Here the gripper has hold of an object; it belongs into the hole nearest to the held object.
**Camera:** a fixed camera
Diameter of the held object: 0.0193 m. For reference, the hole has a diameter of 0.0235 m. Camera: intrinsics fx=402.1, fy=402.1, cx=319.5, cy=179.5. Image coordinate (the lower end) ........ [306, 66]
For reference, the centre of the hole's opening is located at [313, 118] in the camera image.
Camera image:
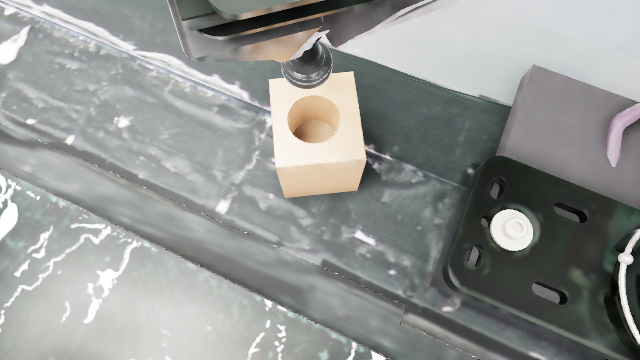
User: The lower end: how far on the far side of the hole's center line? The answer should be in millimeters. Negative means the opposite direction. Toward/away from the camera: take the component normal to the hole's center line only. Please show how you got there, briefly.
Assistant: Lower end at [306, 66], hole at [313, 118]
Gap along the axis ≈ 28.5 mm
Pushed straight in, it lands at [308, 103]
Its miss has a component of 15.6 px to the far side
Scale that way ≈ 2.03 px/mm
Offset = 15.6 / 2.03 = 7.7 mm
Answer: 7.7
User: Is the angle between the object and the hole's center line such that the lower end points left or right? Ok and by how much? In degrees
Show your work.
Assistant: Lower end at [306, 66]
10 mm back along its center line: [306, 52]
If it were straight, that would be at [305, 50]
The difference has a component of 0.3 px right
At about 2.82 px/mm, that's 0.3 / 2.82 = 0.1 mm
Its tail end leans asin(0.1 / 10) = 1° that way, so its lower end points left
Answer: 1° left
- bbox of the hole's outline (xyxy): [287, 95, 340, 143]
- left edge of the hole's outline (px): [287, 120]
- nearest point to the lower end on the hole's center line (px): [312, 84]
